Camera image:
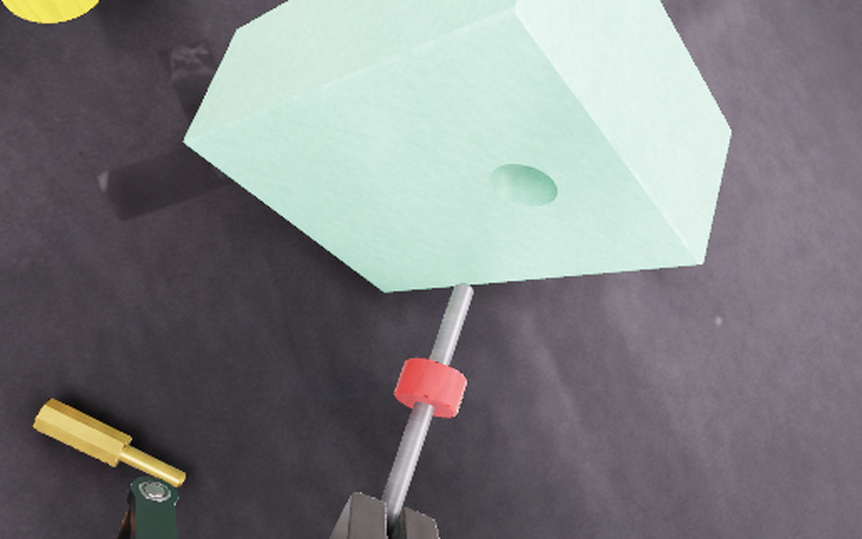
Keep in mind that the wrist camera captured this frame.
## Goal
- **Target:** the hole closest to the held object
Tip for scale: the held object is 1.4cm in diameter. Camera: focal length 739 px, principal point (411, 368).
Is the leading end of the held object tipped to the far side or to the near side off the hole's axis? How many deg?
near side, 1 degree

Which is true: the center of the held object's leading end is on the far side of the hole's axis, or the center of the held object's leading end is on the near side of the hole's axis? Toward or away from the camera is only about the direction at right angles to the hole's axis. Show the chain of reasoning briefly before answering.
Leading end at (465, 285), hole at (523, 185)
Gap along the axis ≈ 31.8 mm
Pushed straight in, it lands at (503, 167)
Its miss has a component of 11.8 px to the near side
Scale that way ≈ 2.39 px/mm
Offset = 11.8 / 2.39 = 4.9 mm
Answer: near side

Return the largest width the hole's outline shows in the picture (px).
70 px

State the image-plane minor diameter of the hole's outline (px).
39 px

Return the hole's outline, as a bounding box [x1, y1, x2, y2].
[489, 164, 557, 206]

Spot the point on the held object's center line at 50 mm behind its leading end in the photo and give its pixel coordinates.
(392, 500)

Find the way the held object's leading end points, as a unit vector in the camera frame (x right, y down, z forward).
[0.32, -0.91, 0.28]

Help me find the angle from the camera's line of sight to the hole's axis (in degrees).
57 degrees

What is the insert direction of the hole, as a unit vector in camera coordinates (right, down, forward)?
[0.30, -0.91, 0.29]
